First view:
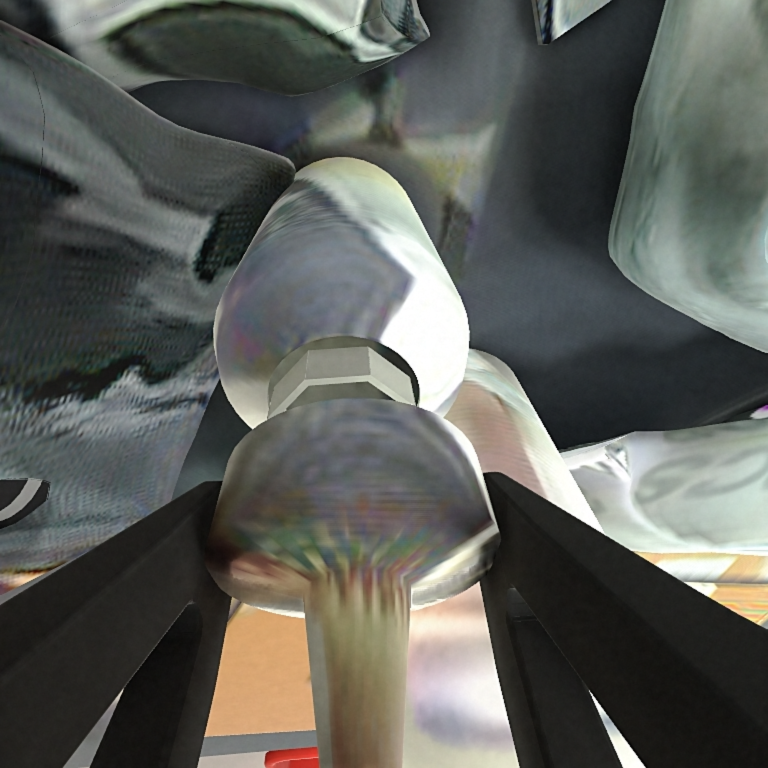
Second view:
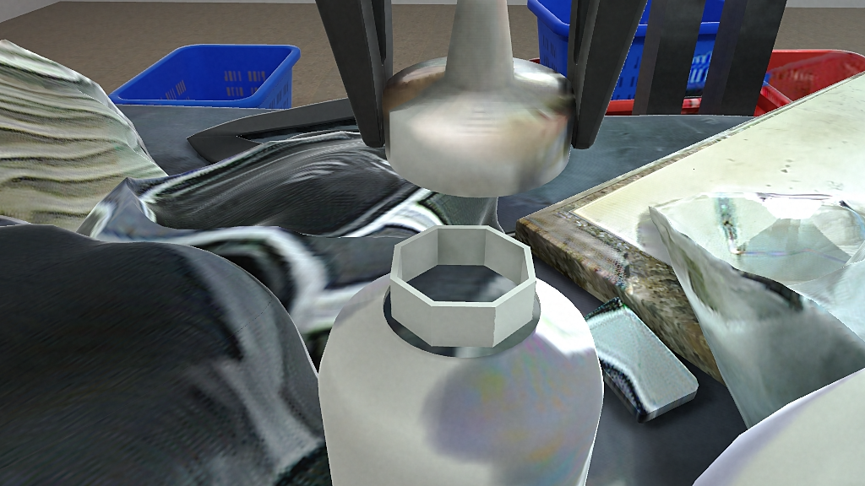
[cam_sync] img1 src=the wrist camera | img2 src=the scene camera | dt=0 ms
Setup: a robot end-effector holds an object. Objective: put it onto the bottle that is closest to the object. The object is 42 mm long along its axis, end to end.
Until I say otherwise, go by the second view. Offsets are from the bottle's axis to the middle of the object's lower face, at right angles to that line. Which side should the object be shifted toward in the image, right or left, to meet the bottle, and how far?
Left, 2 mm
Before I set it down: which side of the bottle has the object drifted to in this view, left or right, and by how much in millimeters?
Right, 2 millimeters
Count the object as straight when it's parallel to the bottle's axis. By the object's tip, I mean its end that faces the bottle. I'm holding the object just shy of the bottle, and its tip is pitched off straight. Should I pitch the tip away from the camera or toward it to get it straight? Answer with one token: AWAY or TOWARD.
TOWARD
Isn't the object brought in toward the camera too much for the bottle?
No
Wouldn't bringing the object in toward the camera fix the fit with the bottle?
Yes
